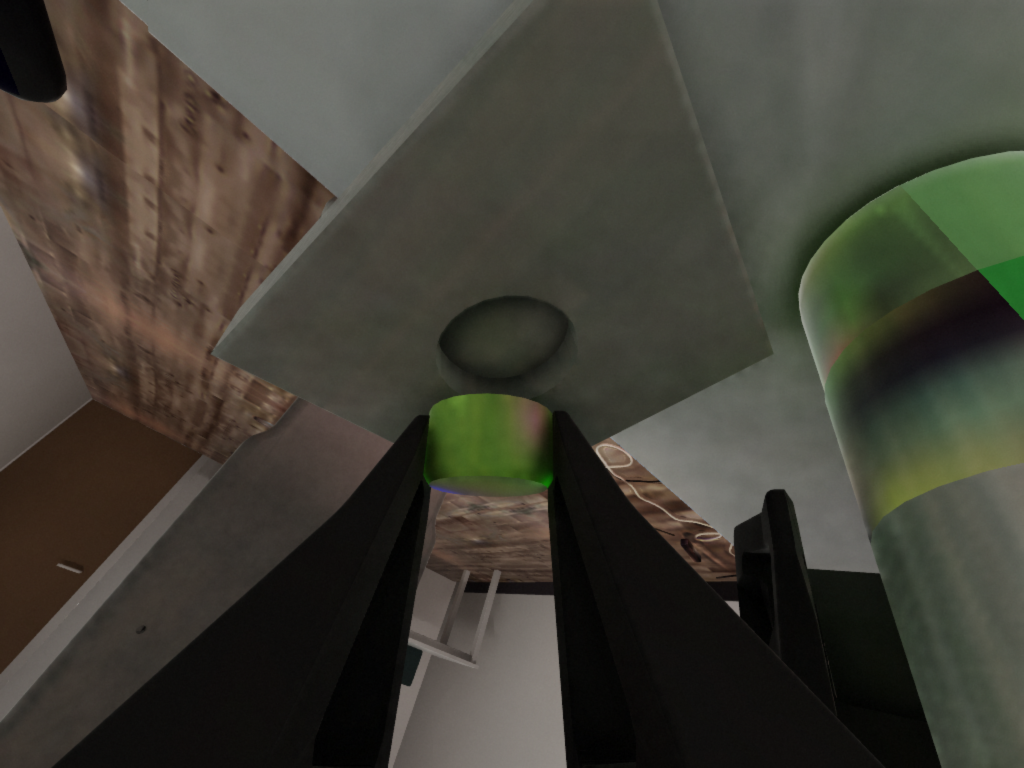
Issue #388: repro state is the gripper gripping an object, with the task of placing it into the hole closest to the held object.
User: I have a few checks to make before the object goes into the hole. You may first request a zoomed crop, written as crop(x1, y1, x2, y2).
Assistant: crop(330, 210, 650, 530)
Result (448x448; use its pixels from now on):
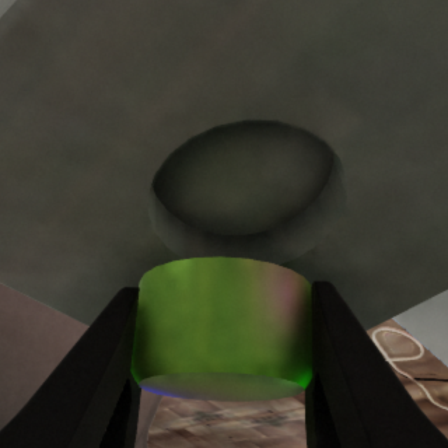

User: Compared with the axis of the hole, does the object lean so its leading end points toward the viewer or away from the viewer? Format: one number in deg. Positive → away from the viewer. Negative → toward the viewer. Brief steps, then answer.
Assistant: If it were straight, the object would be seen about 51° from end-on
It's seen about 70° from end-on
Its rear end leans 70 - 51 = 19° away from the viewer, so its leading end points toward the viewer
Answer: -19

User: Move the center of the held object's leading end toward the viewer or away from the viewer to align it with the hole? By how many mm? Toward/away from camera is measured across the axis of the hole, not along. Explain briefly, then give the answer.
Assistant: Leading end at (226, 291), hole at (249, 205)
Gap along the axis ≈ 8.4 mm
Pushed straight in, it lands at (222, 256)
Its miss has a component of 46.2 px away from the viewer
Scale that way ≈ 3.91 px/mm
Offset = 46.2 / 3.91 = 11.8 mm
Answer: 11.8 mm toward

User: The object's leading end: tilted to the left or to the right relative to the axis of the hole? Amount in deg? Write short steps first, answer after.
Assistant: Leading end at (226, 291)
10 mm back along its center line: (223, 346)
If it were straight, that would be at (231, 338)
The difference has a component of 9.9 px to the left
At about 5.99 px/mm, that's 9.9 / 5.99 = 1.7 mm
Its rear end leans asin(1.7 / 10) = 10° that way, so its leading end points to the right
Answer: 10 degrees right
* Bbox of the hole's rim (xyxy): [147, 119, 347, 271]
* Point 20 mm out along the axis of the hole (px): (266, 296)
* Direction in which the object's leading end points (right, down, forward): [0.02, -0.91, 0.42]
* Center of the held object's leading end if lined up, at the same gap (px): (255, 240)
